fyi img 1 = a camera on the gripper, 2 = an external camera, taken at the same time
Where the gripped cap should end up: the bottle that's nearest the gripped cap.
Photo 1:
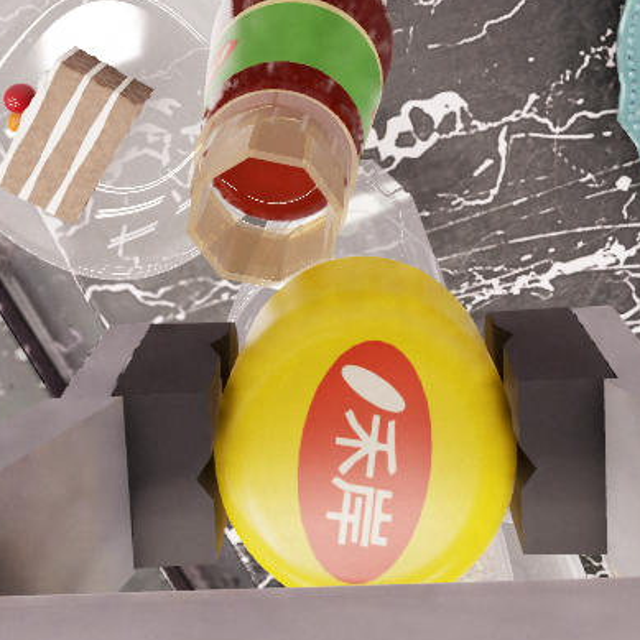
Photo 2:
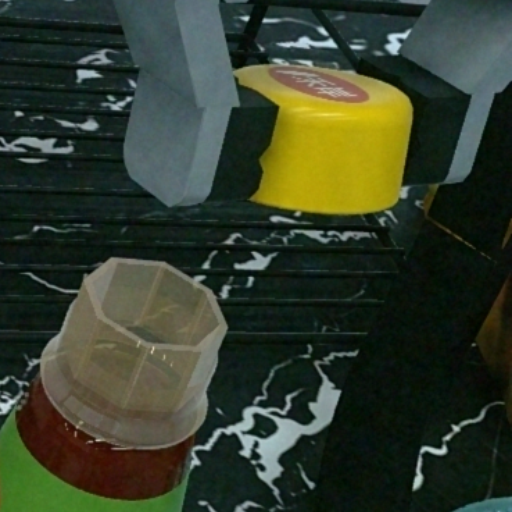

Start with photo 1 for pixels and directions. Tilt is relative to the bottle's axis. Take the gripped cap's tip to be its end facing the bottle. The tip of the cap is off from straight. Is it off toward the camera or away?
away
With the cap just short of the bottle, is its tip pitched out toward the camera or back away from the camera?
Back away from the camera
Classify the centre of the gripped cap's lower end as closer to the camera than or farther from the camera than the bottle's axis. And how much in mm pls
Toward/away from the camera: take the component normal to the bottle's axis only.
Farther, 3.8 mm
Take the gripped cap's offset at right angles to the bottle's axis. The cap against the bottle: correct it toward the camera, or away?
toward the camera
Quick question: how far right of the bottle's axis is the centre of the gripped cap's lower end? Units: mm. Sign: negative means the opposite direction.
15.8
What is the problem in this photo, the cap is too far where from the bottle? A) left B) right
B
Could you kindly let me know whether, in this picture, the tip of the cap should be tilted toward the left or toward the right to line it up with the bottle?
The tip should be tilted toward the left.
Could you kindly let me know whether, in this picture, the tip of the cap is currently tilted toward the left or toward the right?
The tip is tilted toward the right.
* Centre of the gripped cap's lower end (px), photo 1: (363, 384)
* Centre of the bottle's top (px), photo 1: (264, 221)
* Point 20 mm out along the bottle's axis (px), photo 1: (246, 303)
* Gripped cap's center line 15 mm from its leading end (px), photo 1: (364, 449)
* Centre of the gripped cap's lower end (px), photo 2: (302, 185)
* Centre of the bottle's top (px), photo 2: (155, 303)
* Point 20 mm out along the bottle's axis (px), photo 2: (192, 209)
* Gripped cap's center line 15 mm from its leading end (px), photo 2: (316, 96)
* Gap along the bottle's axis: 28.1 mm
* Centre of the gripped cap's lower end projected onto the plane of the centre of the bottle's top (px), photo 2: (245, 317)
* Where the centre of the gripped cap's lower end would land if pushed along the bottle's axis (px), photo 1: (360, 250)
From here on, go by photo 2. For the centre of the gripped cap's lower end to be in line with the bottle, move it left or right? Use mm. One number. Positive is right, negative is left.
-14.9
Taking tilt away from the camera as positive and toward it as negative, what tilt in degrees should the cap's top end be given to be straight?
-15°
